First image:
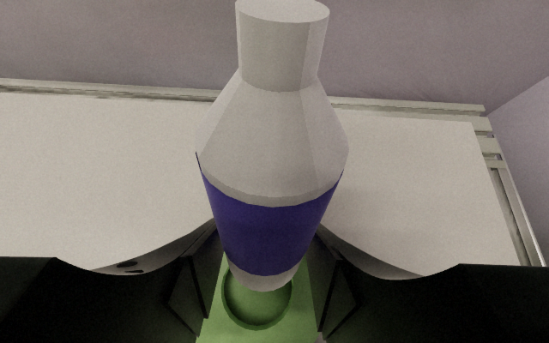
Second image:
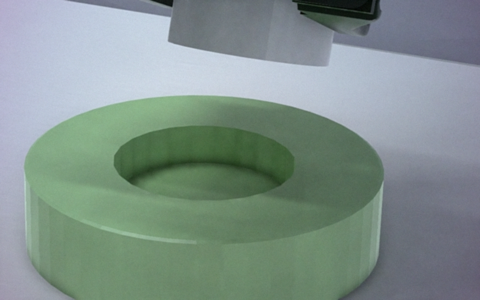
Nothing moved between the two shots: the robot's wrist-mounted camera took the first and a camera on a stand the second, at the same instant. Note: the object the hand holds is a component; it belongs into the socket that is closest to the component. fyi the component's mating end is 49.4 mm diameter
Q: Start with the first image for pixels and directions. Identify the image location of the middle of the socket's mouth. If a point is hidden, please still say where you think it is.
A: [257, 287]

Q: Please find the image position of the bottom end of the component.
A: [264, 251]

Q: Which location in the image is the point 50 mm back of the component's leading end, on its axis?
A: [266, 215]

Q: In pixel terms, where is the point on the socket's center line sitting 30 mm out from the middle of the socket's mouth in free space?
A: [256, 293]

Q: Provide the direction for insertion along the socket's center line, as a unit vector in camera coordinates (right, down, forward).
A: [-0.04, 0.36, 0.93]

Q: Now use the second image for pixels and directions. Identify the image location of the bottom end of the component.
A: [247, 53]

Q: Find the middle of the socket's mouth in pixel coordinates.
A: [204, 161]

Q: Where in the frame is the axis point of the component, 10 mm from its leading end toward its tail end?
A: [252, 20]

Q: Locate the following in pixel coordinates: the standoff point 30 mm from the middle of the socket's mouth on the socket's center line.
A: [206, 67]

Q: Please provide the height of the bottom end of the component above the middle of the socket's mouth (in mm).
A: 26.6 mm

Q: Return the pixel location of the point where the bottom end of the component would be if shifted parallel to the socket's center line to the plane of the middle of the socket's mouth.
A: [245, 133]

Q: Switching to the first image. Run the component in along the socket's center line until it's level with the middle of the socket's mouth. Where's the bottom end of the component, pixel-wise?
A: [264, 252]

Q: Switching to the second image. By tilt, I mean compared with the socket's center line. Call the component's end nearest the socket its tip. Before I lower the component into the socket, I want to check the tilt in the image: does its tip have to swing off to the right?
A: Yes

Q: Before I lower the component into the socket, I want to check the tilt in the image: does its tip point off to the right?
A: No

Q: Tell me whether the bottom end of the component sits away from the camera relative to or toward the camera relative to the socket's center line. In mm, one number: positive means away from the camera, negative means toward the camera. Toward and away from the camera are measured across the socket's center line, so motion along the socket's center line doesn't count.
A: 22.1

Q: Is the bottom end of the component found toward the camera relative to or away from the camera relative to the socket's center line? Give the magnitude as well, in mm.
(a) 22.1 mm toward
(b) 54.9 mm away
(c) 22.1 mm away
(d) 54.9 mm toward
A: c

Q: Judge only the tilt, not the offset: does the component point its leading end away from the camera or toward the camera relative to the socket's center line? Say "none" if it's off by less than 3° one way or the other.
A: Toward

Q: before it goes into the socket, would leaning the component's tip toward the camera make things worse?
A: yes

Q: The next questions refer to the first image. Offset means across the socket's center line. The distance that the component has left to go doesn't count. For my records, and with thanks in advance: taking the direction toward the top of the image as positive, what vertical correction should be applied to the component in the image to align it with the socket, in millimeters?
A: -24.8 mm

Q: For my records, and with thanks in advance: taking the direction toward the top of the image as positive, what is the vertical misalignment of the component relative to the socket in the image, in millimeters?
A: +24.8 mm

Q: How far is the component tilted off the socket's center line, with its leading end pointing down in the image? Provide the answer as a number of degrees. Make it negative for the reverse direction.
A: 18.7

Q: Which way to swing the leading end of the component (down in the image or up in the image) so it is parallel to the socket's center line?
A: Up
